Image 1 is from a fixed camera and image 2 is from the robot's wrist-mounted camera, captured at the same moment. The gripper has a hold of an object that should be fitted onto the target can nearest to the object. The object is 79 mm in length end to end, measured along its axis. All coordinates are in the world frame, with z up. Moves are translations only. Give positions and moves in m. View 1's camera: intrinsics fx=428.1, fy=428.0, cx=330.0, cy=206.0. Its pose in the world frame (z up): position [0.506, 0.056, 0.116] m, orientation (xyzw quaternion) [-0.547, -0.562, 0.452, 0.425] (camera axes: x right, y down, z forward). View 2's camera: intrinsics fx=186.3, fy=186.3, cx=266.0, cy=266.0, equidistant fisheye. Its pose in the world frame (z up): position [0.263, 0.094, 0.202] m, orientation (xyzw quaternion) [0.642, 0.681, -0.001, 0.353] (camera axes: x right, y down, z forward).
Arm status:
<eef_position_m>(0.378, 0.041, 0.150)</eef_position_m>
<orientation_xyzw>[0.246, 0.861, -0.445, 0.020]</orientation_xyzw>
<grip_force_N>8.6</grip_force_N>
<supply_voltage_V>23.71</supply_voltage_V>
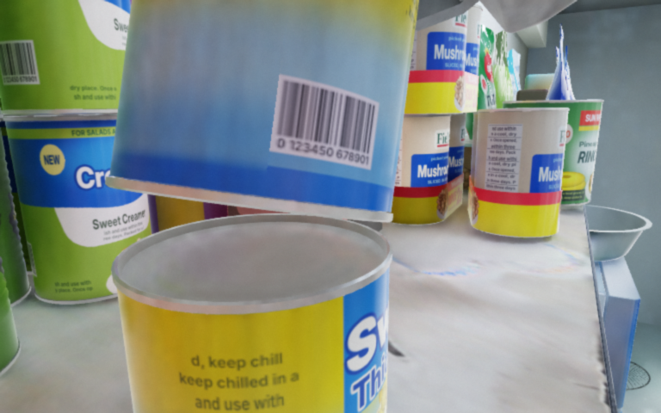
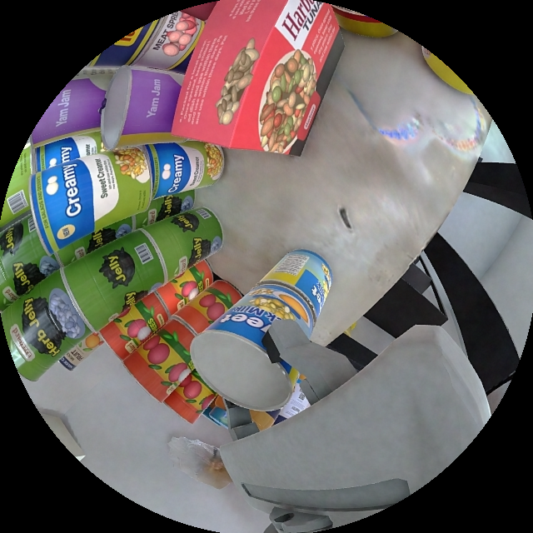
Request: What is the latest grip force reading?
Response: 8.6 N
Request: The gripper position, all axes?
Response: (0.378, 0.041, 0.150)
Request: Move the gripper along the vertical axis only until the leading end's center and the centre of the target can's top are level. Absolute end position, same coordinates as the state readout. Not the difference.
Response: (0.378, 0.041, 0.138)
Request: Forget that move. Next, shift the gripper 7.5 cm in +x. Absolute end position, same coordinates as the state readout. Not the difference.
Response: (0.453, 0.041, 0.150)
